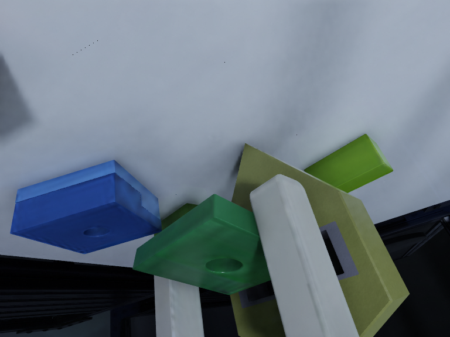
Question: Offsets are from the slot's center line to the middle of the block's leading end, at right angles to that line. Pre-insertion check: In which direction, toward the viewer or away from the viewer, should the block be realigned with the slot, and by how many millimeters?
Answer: Toward the viewer, 3.1 mm
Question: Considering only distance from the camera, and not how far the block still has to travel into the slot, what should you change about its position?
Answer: Move it closer to the camera
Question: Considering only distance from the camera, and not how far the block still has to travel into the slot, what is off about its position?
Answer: It is too far from the camera
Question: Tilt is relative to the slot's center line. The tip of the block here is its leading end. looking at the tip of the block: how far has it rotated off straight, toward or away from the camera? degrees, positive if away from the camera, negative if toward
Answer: -6.6°
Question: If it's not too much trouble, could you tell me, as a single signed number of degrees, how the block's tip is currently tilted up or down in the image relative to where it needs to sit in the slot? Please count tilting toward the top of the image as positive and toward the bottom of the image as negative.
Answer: -15.2°
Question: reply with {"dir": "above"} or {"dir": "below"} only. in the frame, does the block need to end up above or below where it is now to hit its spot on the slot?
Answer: {"dir": "below"}
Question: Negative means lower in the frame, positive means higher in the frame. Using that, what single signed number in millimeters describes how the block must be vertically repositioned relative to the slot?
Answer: -3.8 mm
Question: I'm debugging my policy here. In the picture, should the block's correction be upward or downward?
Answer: Downward
